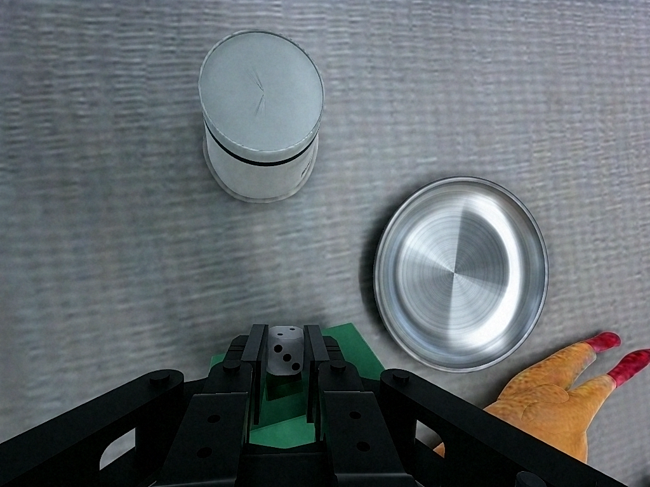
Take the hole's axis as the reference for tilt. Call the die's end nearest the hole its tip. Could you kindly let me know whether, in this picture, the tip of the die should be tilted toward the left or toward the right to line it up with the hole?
The tip should be tilted toward the right.

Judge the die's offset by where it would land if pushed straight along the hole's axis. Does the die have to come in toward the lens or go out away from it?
out

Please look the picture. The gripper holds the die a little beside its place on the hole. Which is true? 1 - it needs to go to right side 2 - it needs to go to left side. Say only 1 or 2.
1

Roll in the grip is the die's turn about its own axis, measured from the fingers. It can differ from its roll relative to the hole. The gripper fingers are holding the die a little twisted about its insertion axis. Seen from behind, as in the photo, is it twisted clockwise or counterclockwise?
Counterclockwise

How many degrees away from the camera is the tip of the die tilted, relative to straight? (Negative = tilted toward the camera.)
-5.7°

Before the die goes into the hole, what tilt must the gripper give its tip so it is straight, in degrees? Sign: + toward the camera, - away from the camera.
-5.7°
